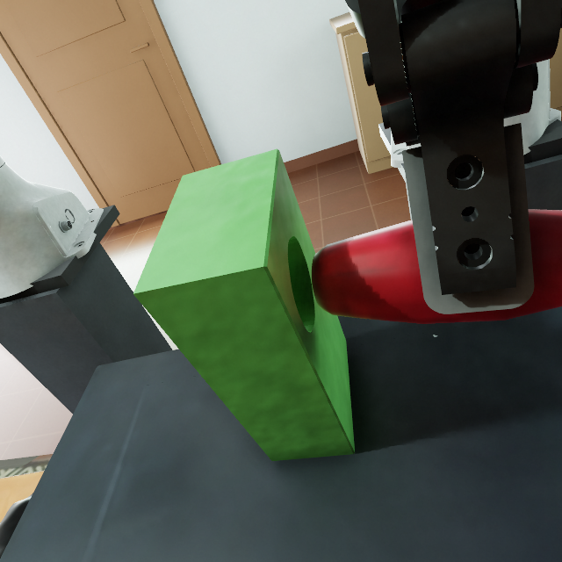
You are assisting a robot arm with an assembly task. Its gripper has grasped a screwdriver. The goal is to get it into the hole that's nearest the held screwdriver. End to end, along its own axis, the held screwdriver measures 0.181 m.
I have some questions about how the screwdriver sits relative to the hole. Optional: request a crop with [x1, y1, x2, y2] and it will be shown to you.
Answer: [212, 80, 562, 430]
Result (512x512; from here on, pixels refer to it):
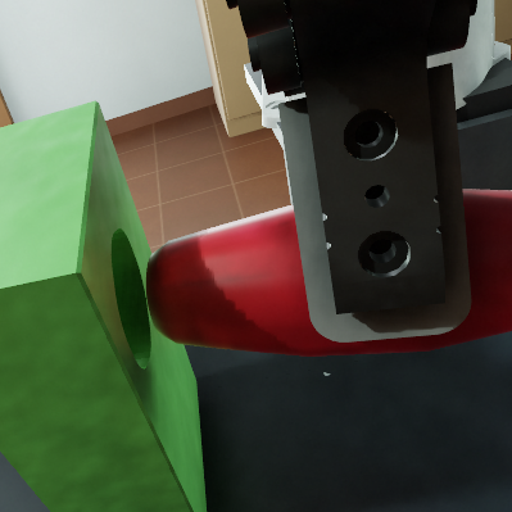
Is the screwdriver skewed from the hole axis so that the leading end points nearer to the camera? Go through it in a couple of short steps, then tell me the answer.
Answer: If it were straight, the screwdriver would be seen about 80° from end-on
It's seen about 73° from end-on
Its back end leans 80 - 73 = 7° nearer to the camera, so its leading end points further from the camera
Answer: no
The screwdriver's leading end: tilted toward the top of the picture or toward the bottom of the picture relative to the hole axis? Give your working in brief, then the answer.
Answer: Leading end at (152, 294)
50 mm back along its center line: (423, 268)
If it were straight, that would be at (413, 243)
The difference has a component of 24.8 px toward the bottom of the picture
At about 5.52 px/mm, that's 24.8 / 5.52 = 4.5 mm
Its back end leans asin(4.5 / 50) = 5° that way, so its leading end points toward the top of the picture
Answer: up
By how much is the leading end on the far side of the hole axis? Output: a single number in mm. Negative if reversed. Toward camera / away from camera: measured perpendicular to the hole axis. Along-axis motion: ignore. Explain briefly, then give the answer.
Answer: Leading end at (152, 294), hole at (132, 297)
Gap along the axis ≈ 2.9 mm
Pushed straight in, it lands at (138, 296)
Its miss has a component of 6.0 px further from the camera
Scale that way ≈ 0.98 px/mm
Offset = 6.0 / 0.98 = 6.1 mm
Answer: 6.1
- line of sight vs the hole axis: 78 deg
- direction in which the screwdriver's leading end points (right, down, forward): [-0.92, 0.09, 0.37]
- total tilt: 9 deg
